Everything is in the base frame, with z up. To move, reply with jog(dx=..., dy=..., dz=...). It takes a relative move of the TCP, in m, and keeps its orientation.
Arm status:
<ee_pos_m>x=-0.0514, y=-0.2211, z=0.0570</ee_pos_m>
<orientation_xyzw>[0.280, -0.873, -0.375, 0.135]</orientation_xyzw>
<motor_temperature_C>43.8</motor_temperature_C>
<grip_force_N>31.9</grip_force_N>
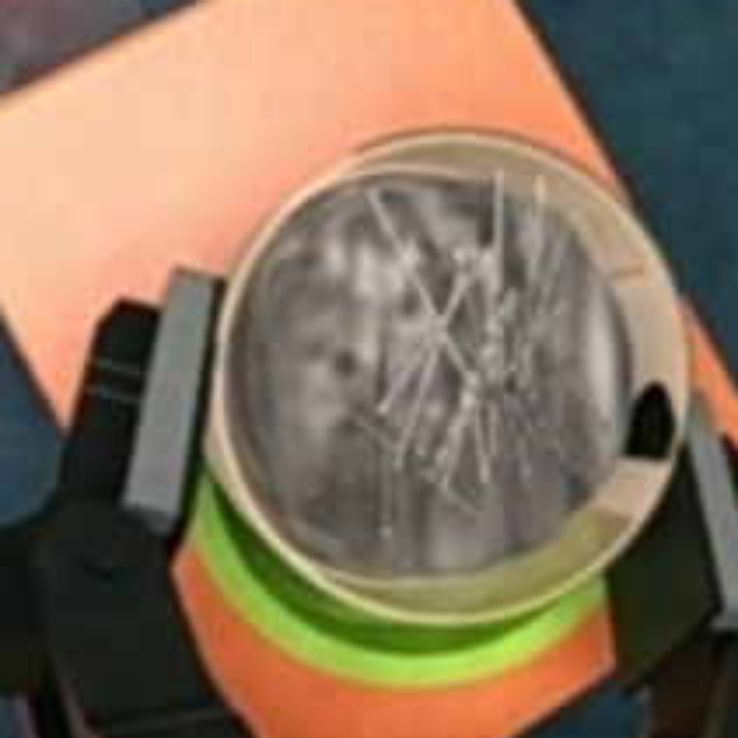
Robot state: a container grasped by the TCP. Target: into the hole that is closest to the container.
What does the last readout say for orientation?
[0.280, -0.873, -0.375, 0.135]

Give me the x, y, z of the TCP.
x=-0.0514, y=-0.2211, z=0.0570
